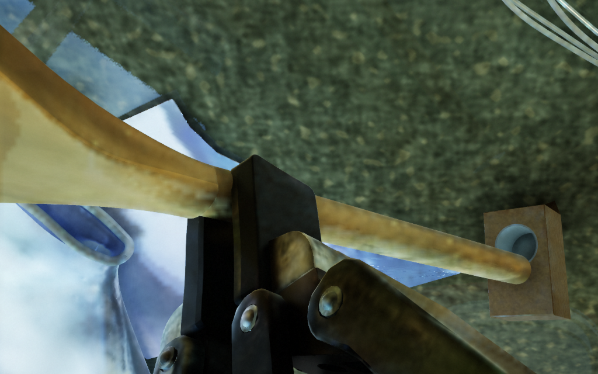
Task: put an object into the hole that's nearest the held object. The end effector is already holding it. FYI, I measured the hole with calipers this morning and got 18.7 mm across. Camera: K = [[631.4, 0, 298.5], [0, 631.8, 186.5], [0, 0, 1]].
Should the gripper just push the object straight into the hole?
Not yet. Shift the object 0.0099 m up in the image and 0.0094 m farther from the camera. Then push it straight in.
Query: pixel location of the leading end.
(517, 269)
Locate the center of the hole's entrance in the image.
(515, 245)
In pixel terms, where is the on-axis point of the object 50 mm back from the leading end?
(467, 255)
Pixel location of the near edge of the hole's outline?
(534, 252)
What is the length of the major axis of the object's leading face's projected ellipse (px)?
30 px
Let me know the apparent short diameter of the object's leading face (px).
29 px
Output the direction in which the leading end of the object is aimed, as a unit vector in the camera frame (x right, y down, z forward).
[0.64, 0.21, 0.74]
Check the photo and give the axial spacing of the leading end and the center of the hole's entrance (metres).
0.0112 m
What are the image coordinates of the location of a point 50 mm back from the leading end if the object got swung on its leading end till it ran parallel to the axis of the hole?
(471, 252)
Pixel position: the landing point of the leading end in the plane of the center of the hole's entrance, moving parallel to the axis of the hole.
(526, 272)
